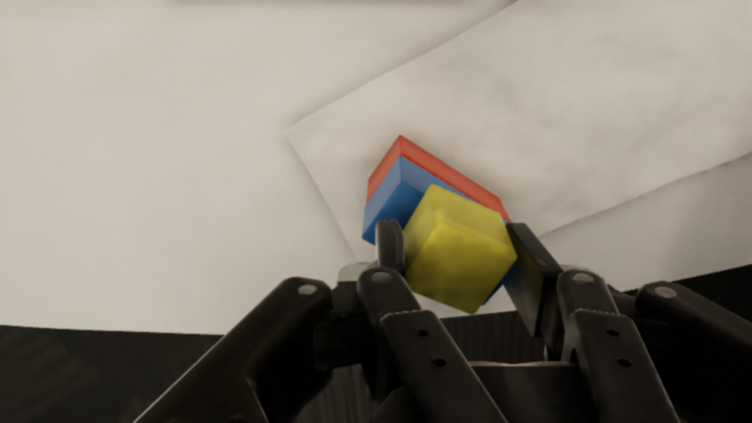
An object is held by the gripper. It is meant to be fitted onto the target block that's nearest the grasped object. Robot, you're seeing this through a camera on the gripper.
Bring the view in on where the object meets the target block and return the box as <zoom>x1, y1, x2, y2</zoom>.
<zoom>210, 60, 550, 400</zoom>
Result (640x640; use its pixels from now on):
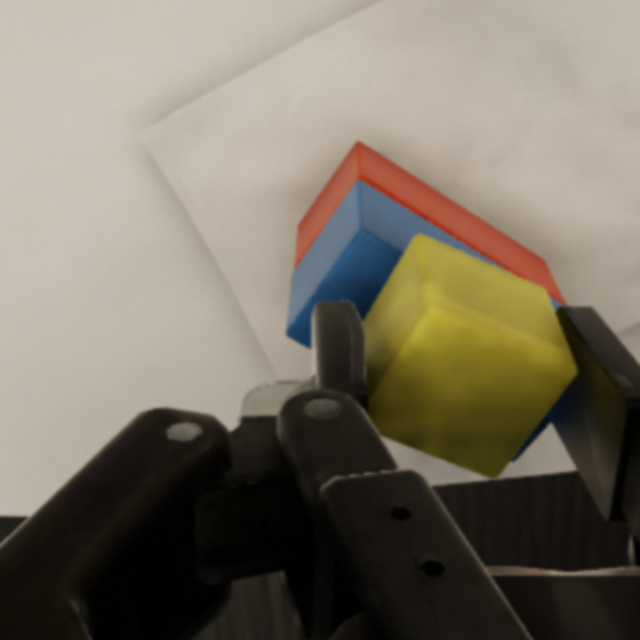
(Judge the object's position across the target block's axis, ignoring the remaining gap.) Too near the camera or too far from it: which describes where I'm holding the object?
Too near the camera.
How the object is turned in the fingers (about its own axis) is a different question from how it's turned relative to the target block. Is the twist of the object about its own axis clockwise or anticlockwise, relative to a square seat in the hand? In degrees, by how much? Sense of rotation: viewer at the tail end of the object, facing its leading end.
Clockwise, 24 degrees
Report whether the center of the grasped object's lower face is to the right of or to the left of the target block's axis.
Right
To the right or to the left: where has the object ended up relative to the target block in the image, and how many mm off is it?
To the right, 2.6 mm
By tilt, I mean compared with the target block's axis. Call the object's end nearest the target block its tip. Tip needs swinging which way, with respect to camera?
Away from the camera.
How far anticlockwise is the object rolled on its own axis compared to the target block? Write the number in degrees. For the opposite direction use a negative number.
7
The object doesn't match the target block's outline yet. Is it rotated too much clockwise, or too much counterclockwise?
It's rotated too much counterclockwise.
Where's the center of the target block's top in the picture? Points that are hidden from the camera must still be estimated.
(442, 354)
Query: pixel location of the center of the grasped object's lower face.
(447, 313)
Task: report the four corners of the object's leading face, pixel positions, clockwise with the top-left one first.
(416, 228), (548, 286), (475, 390), (349, 339)
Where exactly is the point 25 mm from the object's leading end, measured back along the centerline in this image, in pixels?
(463, 391)
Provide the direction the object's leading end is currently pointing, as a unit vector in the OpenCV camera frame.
[0.01, -0.50, 0.86]
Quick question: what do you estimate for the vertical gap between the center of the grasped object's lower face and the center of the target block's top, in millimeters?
2.4 mm
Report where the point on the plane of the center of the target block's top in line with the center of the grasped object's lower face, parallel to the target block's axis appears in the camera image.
(445, 308)
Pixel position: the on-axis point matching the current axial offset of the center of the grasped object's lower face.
(443, 360)
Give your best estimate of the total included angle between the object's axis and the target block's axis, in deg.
4 degrees
